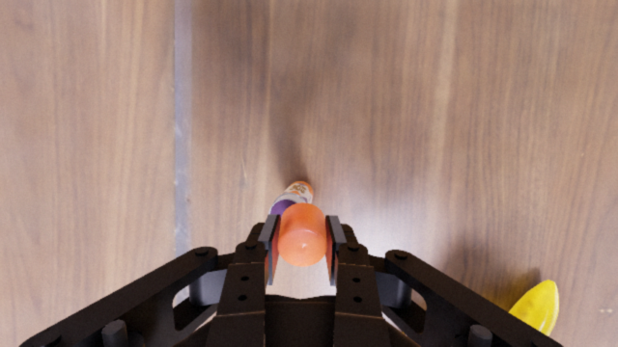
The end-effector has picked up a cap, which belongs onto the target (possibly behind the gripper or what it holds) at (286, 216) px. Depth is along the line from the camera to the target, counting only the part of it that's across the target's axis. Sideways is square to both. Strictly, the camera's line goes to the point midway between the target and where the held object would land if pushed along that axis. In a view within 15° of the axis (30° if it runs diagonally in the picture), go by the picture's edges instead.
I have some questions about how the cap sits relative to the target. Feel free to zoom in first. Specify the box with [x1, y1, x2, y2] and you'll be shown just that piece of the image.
[260, 170, 380, 290]
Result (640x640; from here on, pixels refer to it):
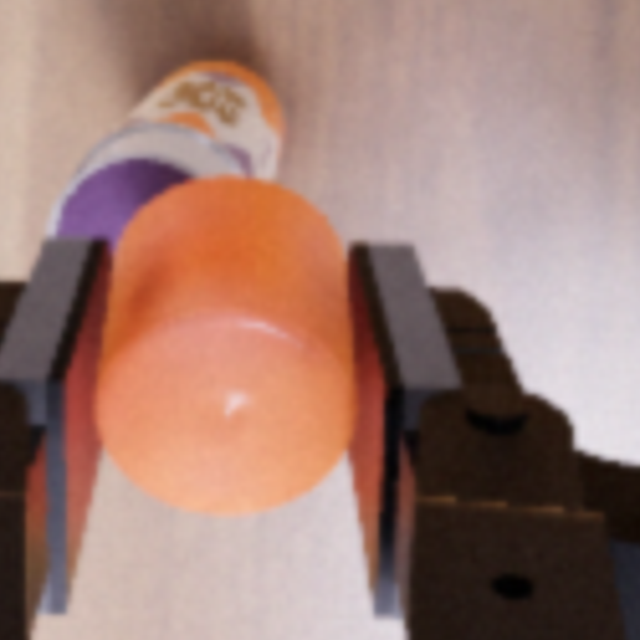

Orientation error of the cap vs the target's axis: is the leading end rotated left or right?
Left

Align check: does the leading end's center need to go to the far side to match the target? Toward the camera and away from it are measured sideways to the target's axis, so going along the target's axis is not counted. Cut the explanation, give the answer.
Yes

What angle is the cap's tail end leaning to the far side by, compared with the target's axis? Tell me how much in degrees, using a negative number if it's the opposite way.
15.9
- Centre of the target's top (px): (140, 247)
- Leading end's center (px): (230, 276)
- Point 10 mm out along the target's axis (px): (127, 267)
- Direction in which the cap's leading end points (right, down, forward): [0.00, -0.41, 0.91]
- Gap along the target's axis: 18.1 mm
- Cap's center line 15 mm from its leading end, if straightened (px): (217, 314)
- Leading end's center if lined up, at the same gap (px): (116, 284)
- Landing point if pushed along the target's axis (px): (243, 239)
